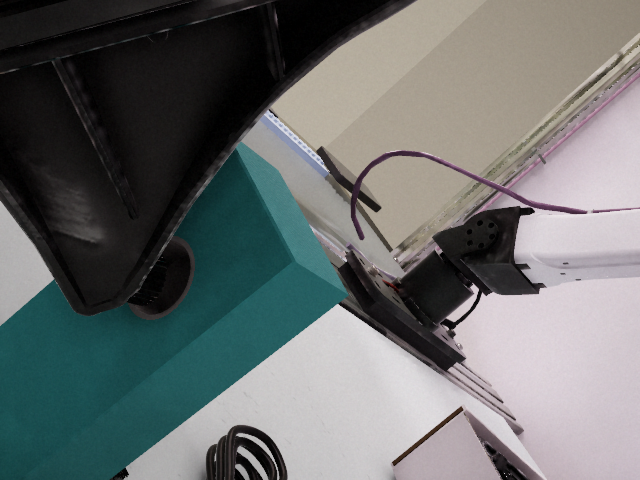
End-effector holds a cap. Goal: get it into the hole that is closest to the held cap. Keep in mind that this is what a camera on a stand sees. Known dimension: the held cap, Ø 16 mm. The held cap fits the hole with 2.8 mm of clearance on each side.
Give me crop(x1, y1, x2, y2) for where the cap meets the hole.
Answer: crop(80, 200, 230, 350)
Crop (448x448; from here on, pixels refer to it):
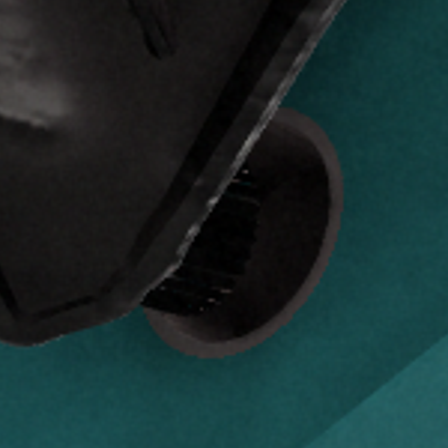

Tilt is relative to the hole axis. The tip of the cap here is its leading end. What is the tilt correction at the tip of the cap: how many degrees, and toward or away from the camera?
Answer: 7° away from the camera

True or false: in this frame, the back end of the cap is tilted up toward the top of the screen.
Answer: False

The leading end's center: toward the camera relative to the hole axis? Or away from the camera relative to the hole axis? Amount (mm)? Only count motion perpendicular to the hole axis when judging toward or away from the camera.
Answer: Away, 1.3 mm

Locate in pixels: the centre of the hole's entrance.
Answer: (237, 229)

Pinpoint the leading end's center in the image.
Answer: (208, 232)

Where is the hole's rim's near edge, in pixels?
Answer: (314, 265)

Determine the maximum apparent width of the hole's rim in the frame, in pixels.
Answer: 235 px

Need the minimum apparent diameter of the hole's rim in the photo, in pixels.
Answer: 163 px

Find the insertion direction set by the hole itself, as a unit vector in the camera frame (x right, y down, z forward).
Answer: [0.51, 0.35, 0.79]

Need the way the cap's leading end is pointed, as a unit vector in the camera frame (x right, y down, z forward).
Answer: [0.66, 0.25, 0.71]

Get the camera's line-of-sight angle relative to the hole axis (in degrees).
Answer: 47°

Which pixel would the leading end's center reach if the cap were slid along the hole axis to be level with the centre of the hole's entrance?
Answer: (221, 239)
